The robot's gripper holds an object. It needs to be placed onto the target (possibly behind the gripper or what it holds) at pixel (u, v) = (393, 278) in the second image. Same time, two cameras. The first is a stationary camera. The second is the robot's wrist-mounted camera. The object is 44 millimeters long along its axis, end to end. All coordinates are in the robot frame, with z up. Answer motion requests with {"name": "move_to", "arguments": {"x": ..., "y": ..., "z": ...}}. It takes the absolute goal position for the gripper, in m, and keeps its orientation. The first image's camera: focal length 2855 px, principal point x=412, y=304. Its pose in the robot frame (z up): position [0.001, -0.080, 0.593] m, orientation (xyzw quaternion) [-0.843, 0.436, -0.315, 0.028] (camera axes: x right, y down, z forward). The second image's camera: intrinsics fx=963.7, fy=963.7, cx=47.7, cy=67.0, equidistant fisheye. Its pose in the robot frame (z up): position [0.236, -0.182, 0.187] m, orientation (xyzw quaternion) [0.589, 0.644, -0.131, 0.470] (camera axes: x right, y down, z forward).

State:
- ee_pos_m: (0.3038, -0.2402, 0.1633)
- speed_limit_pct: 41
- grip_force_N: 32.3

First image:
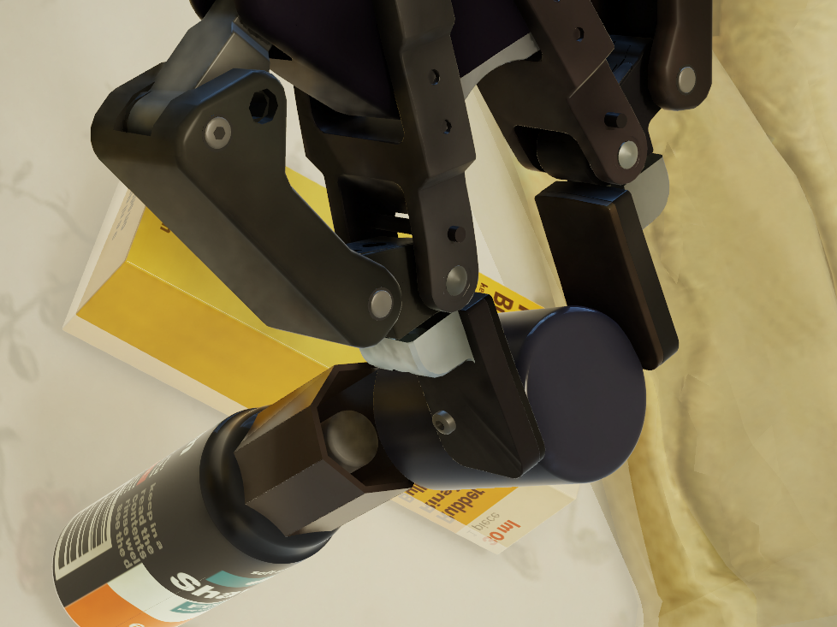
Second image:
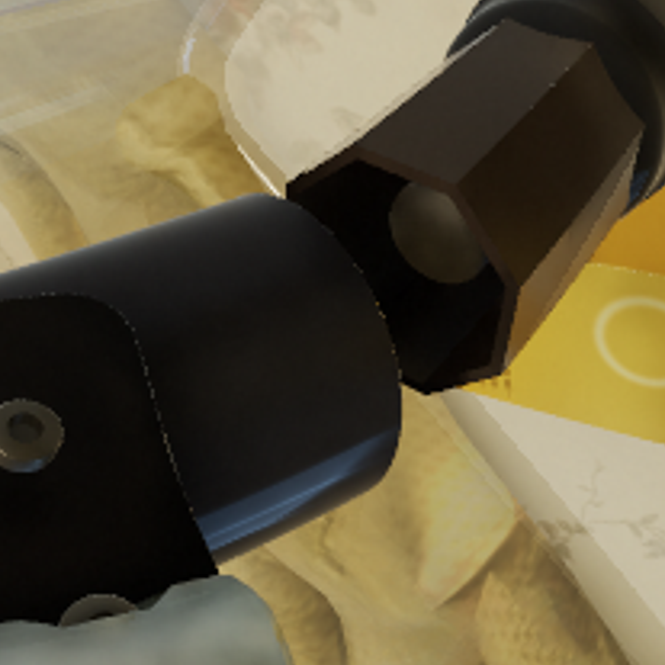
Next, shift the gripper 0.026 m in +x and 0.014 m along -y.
{"name": "move_to", "arguments": {"x": 0.3298, "y": -0.2542, "z": 0.1633}}
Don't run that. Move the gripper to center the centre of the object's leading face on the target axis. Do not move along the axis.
{"name": "move_to", "arguments": {"x": 0.2931, "y": -0.2318, "z": 0.1633}}
